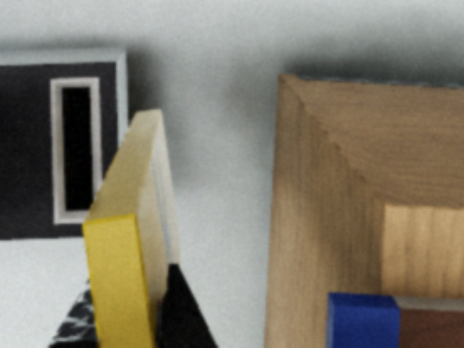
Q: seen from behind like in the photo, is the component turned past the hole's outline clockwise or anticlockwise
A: anticlockwise

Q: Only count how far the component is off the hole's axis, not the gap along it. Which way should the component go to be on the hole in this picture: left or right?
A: left

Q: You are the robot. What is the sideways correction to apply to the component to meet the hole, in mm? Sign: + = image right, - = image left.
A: -23.2 mm

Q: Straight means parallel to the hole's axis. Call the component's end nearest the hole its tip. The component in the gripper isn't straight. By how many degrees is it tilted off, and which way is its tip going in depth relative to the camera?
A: 5°, tip away from the camera

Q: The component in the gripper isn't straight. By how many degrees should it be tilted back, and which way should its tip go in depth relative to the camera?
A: 5°, tip toward the camera

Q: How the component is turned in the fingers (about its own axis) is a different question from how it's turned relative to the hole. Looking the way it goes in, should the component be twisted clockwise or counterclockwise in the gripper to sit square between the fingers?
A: It should be twisted clockwise in the gripper.

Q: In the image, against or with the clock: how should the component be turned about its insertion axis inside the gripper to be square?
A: with the clock

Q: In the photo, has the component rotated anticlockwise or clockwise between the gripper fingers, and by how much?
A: It has rotated 7° anticlockwise between the fingers.
